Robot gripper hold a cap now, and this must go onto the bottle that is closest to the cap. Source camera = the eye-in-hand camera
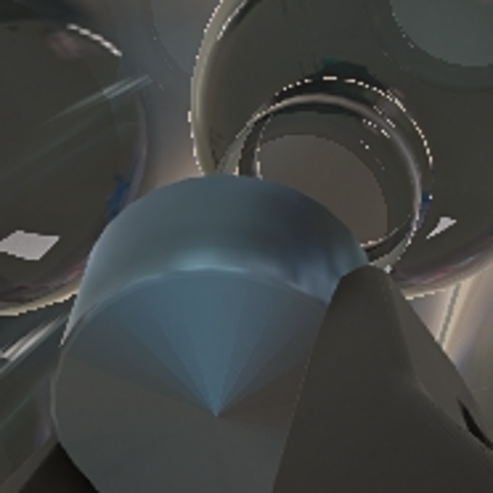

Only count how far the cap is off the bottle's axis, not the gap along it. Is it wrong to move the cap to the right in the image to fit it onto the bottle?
Yes
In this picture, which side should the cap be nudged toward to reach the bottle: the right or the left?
It should be nudged toward the left.
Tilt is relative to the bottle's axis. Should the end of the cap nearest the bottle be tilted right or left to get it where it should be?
right
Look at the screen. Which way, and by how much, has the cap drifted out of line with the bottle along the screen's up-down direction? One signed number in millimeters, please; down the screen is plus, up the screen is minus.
-2 mm
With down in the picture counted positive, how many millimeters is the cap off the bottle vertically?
-2 mm
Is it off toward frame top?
Yes
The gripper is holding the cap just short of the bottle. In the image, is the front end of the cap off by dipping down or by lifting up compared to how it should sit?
up
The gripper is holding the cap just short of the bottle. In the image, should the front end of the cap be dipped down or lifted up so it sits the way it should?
down
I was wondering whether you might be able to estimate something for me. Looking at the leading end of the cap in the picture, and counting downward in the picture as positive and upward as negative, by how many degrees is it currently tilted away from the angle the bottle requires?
-9.1°
